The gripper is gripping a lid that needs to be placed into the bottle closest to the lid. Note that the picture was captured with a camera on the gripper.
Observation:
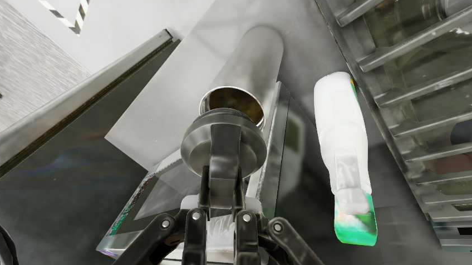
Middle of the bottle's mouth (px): [230, 118]
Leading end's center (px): [223, 134]
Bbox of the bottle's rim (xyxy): [200, 87, 264, 142]
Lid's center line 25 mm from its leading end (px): [223, 152]
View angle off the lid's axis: 42°
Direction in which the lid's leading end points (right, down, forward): [0.06, -0.74, 0.67]
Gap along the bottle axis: 27.8 mm
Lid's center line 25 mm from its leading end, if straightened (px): [216, 152]
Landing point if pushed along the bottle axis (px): [231, 117]
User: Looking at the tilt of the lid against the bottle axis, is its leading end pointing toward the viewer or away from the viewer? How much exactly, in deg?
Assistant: 4° away
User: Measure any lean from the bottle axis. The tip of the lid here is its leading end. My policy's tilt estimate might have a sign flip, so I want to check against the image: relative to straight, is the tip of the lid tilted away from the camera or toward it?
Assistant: The tip is tilted away from the camera.
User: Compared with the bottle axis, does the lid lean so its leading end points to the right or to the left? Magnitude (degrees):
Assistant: 14° left
